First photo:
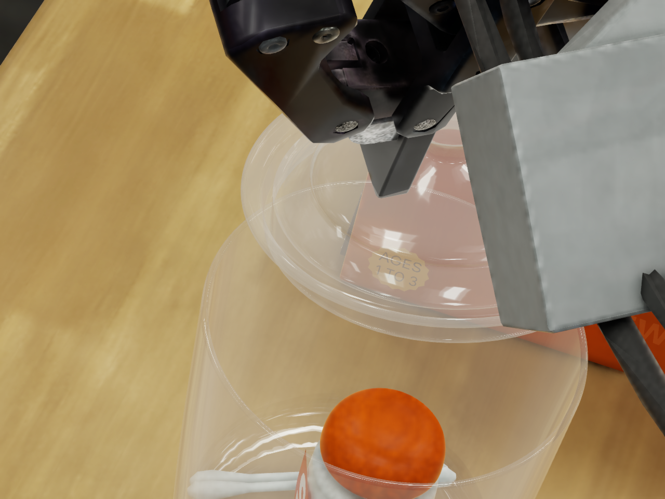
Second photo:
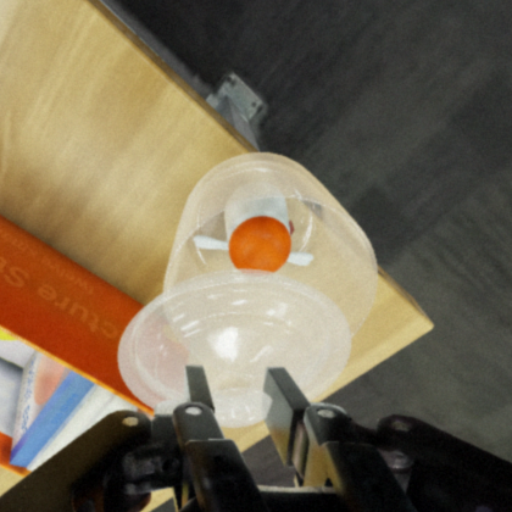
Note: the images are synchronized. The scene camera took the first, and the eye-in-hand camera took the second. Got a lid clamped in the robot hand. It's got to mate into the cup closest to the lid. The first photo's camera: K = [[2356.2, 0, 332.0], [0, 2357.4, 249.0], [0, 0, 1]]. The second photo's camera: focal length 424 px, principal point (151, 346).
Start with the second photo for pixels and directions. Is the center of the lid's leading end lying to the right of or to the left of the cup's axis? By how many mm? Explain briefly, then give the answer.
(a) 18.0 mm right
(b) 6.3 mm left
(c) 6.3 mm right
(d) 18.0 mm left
Leading end at (228, 345), cup at (265, 298)
Gap along the axis ≈ 14.5 mm
Pushed straight in, it lands at (227, 326)
Its miss has a component of 41.3 px left
Scale that way ≈ 2.3 px/mm
Offset = 41.3 / 2.3 = 18.0 mm
Answer: d
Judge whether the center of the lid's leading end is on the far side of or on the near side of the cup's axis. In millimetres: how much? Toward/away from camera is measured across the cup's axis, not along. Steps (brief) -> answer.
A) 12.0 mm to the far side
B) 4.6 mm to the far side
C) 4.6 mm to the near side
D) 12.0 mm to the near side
The second photo: leading end at (228, 345), cup at (265, 298)
The first photo: leading end at (446, 224), cup at (396, 325)
Let g be the gap along the axis, d the offset away from the second photo's camera, and s the offset to the right in the second photo
s ≈ -17.9 mm
In the second photo it looks 16.2 mm out along the axis: 0.51 g + 0.86 d + 0.08 s = 16.2
In the first photo it looks 4.0 mm across the axis (right is positive): -0.71 d - 0.7 s = 4.0
Solving: g = 14.3 mm, d = 12.0 mm
Answer: A
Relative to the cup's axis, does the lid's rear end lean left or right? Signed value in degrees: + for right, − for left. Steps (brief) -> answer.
Leading end at (228, 345)
30 mm back along its center line: (235, 403)
If it were straight, that would be at (230, 392)
The difference has a component of 3.0 px right
At about 2.68 px/mm, that's 3.0 / 2.68 = 1.1 mm
Its rear end leans asin(1.1 / 30) = 2° that way, so its leading end points left
Answer: 2
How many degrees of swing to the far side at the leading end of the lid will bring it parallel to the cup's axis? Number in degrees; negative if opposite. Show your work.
If it were straight, the lid would be seen about 36° from end-on
It's seen about 49° from end-on
Its rear end leans 49 - 36 = 13° to the far side, so its leading end points to the near side
Answer: 13
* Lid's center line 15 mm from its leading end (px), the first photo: (449, 171)
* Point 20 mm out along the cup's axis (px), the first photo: (413, 269)
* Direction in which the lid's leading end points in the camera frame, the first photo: [-0.02, 0.78, 0.63]
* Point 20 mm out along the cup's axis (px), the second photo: (270, 323)
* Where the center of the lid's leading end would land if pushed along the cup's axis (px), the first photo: (433, 264)
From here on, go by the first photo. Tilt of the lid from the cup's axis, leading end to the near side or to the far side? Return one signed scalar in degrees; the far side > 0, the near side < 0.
-8
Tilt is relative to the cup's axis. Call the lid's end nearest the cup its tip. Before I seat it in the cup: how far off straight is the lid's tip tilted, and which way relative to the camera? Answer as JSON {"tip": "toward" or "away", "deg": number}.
{"tip": "toward", "deg": 8}
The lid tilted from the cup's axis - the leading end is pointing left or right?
Right
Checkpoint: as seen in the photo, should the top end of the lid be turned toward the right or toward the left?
right
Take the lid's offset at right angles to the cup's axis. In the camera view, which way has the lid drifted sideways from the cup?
To the right
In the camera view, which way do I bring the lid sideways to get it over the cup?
To the left
